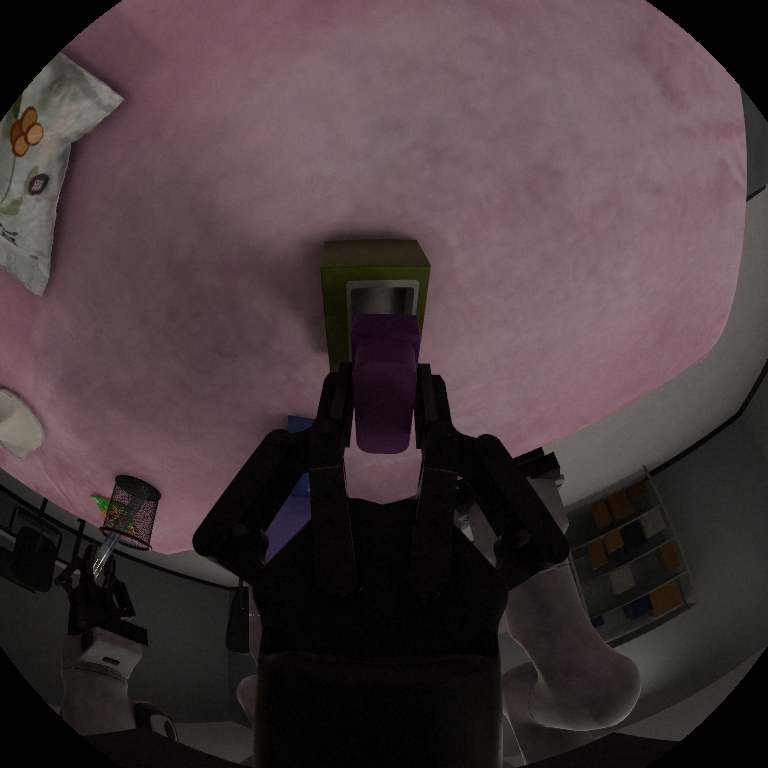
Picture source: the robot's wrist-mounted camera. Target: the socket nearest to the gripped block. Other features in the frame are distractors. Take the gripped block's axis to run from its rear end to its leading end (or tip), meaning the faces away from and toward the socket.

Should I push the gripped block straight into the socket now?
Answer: No. Swing the gripped block's rear end 6° to the right and 7° further from the camera, pivoting on its leading end. Then slide it straight in.
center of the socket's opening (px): (381, 336)
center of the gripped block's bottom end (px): (384, 365)
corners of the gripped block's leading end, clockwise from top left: (354, 313), (418, 314), (409, 408), (357, 407)
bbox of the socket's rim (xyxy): [350, 287, 414, 376]
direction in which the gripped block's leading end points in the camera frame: [0.02, -0.64, 0.77]
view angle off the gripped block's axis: 36°
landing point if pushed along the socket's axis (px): (380, 335)
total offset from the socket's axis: 0.7 mm
